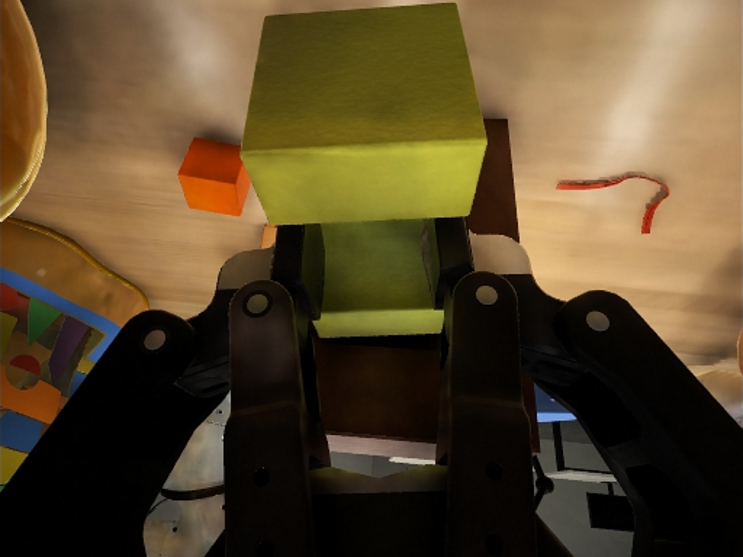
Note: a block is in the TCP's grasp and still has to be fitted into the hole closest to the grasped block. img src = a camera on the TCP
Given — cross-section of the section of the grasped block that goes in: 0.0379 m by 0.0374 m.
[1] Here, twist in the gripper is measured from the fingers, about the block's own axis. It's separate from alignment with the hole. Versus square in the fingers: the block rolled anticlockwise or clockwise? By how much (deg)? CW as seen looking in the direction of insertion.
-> 0°
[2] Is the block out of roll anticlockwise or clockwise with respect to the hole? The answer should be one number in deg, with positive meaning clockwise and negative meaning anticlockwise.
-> -6
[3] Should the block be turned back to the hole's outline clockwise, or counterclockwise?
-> clockwise
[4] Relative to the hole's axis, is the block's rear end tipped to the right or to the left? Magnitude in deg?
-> 0°
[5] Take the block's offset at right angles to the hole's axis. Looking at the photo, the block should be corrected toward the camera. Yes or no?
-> Yes
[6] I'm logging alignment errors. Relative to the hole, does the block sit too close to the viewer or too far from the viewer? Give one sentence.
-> It sits too far from the viewer.
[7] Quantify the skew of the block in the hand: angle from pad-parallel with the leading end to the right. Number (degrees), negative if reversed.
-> 0
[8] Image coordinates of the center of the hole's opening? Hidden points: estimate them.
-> [379, 290]
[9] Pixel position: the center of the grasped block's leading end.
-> [378, 282]
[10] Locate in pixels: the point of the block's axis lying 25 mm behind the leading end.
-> [374, 238]
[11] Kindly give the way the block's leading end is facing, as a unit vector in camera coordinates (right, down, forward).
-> [0.06, 0.49, 0.87]
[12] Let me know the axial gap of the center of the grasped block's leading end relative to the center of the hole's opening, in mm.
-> 1.8
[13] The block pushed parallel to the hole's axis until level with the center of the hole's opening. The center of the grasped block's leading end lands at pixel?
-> [378, 284]
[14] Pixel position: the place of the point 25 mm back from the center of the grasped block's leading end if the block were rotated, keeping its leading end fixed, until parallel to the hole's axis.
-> [374, 239]
